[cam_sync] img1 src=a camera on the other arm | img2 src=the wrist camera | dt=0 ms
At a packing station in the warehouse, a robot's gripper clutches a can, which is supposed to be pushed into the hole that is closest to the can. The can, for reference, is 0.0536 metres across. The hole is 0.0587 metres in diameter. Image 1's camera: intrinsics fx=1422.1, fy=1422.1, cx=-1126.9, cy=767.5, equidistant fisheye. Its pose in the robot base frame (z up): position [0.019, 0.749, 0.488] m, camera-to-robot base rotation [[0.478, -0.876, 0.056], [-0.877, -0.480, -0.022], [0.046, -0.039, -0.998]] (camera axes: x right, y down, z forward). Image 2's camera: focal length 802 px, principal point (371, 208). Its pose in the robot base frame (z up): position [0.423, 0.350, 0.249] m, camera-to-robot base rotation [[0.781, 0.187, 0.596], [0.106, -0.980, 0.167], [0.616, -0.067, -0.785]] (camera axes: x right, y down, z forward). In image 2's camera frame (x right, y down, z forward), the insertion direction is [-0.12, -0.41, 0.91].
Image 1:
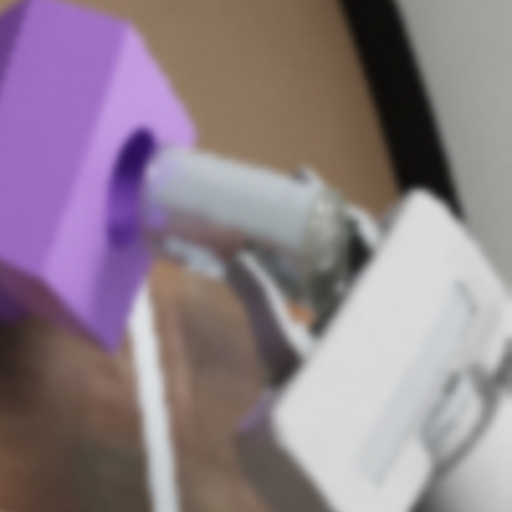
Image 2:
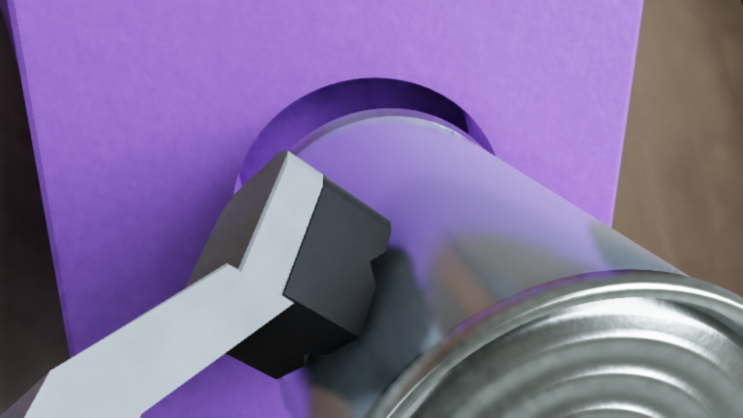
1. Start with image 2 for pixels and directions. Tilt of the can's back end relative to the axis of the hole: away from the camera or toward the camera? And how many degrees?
Toward, 5°
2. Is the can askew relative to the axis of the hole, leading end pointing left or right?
Left
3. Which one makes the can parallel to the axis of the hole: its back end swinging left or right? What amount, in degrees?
Left, 7°
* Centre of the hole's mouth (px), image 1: (132, 189)
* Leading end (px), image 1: (162, 201)
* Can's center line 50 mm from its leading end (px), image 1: (255, 229)
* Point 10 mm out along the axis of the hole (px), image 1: (150, 197)
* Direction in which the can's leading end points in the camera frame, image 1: [-0.24, -0.46, 0.86]
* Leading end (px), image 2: (383, 242)
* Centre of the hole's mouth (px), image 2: (370, 210)
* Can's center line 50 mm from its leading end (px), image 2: (465, 358)
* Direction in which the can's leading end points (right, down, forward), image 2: [-0.22, -0.28, 0.93]
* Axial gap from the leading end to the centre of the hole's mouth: 17 mm
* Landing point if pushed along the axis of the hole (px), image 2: (372, 207)
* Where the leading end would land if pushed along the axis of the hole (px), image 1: (132, 187)
